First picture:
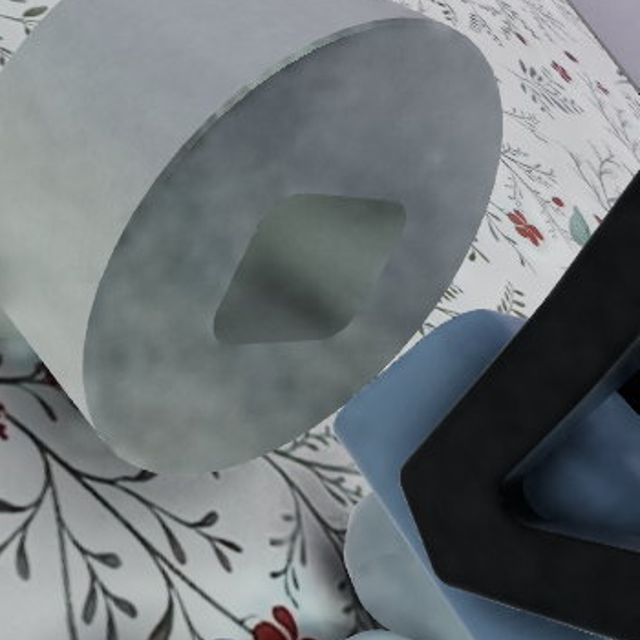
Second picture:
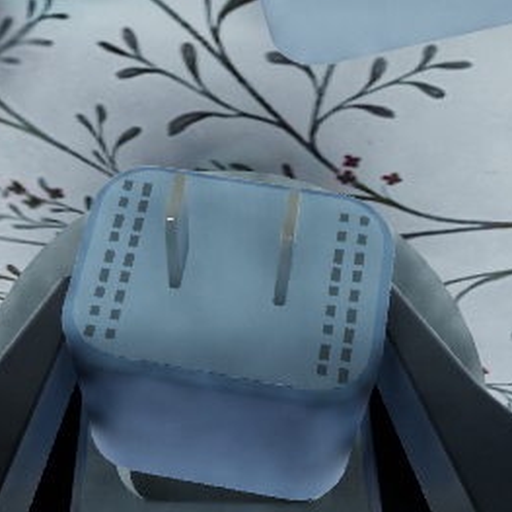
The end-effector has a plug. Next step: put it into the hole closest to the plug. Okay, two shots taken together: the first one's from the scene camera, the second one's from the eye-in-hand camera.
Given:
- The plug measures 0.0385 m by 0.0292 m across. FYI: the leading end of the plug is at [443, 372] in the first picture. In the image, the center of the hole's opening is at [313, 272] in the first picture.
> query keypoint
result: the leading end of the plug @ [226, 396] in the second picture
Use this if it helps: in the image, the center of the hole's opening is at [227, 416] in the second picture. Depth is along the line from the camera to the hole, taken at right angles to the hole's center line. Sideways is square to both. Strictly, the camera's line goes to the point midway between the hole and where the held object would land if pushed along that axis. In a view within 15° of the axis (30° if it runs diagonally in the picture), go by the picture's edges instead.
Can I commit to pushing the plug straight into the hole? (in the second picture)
Not yet. Tilt the plug's tail end 14 degrees down in the image, pivoting on its leading end. Roll it 10 degrees counterclockwise, as seen from its tail end. Then push it straight in.
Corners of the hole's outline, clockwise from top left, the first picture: [274, 190], [419, 203], [345, 338], [199, 346]
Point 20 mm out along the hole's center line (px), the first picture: [402, 342]
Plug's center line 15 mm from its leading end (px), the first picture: [512, 459]
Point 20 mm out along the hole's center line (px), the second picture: [228, 401]
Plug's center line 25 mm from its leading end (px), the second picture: [228, 325]
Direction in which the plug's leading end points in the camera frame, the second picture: [0.02, 0.49, 0.87]
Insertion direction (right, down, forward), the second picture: [0.04, 0.25, 0.97]
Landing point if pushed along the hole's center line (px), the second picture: [225, 417]
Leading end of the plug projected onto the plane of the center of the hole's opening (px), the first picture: [315, 271]
